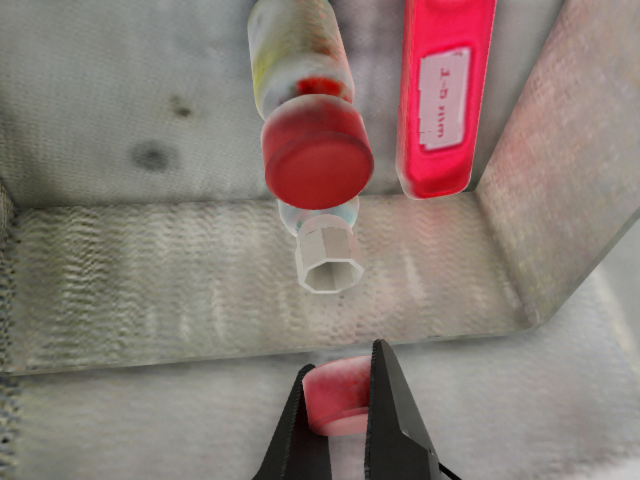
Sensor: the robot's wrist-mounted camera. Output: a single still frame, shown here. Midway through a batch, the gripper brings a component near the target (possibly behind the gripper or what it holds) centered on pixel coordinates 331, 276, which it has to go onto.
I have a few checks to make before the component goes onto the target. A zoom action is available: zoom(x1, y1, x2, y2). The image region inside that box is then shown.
zoom(160, 150, 440, 430)
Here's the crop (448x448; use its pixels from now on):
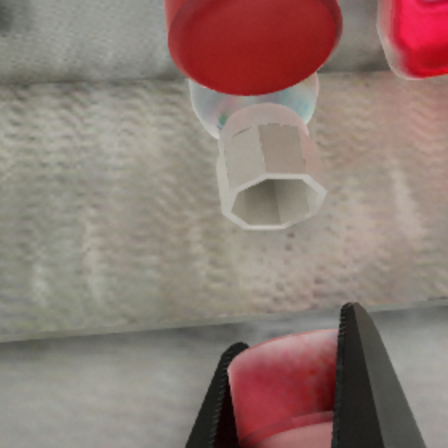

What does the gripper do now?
Swing the component's rear end 6° towards the camera, pivoting on its leading end. Shift the component 6.6 mm towards the camera. Then guide it straight on.

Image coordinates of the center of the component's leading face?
[299, 354]

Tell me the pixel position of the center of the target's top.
[274, 202]

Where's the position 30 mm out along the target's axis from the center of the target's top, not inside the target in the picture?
[304, 374]

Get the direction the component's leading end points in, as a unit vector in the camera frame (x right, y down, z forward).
[-0.16, -0.85, 0.51]

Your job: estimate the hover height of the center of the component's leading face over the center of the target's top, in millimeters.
24.2

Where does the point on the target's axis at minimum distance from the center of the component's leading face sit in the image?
[297, 337]

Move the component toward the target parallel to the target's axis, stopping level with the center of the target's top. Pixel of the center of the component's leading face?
[276, 223]

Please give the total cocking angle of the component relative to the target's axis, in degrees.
6
